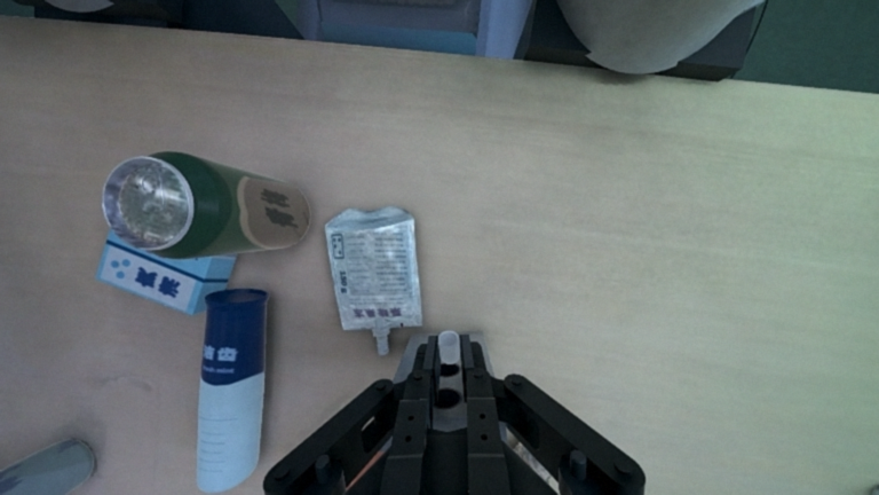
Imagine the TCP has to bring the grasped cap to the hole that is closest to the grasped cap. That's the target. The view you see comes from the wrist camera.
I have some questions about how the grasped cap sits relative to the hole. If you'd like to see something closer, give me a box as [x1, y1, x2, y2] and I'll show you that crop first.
[390, 290, 510, 410]
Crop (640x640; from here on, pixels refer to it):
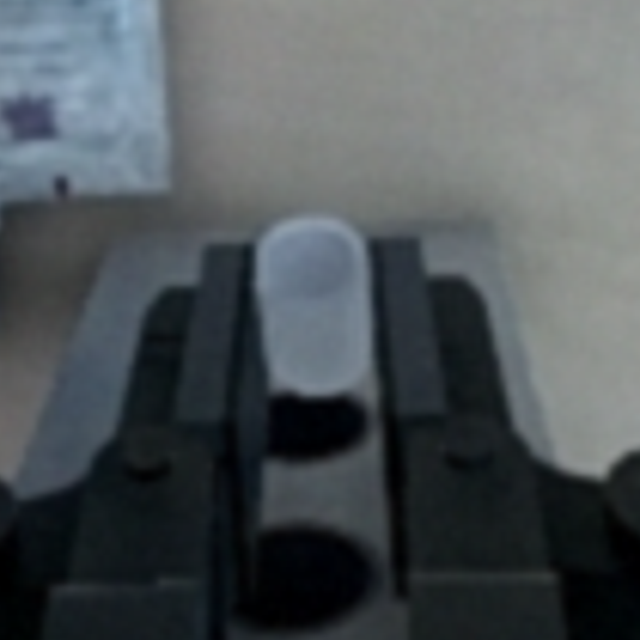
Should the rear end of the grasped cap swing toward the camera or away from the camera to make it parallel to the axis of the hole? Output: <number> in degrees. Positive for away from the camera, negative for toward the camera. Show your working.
If it were straight, the grasped cap would be seen about 63° from end-on
It's seen about 40° from end-on
Its rear end leans 63 - 40 = 23° toward the camera, so its leading end points away from the camera
So: 23
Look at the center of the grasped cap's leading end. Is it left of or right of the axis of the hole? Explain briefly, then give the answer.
Leading end at (319, 357), hole at (302, 424)
Gap along the axis ≈ 13.6 mm
Pushed straight in, it lands at (326, 458)
Its miss has a component of 21.1 px right
Scale that way ≈ 7.51 px/mm
Offset = 21.1 / 7.51 = 2.8 mm
So: Right
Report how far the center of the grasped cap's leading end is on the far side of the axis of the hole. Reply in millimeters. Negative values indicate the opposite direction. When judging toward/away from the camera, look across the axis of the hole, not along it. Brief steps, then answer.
Leading end at (319, 357), hole at (302, 424)
Gap along the axis ≈ 13.6 mm
Pushed straight in, it lands at (326, 458)
Its miss has a component of 35.7 px toward the camera
Scale that way ≈ 4.1 px/mm
Offset = 35.7 / 4.1 = 8.7 mm
So: -8.7
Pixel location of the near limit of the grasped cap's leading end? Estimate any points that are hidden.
(323, 403)
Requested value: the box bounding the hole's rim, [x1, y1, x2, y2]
[237, 390, 368, 461]
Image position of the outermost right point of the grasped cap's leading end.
(373, 352)
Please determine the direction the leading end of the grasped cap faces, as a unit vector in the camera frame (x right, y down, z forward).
[0.08, 0.88, 0.46]
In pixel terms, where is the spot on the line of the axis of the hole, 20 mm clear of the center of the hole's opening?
(292, 281)
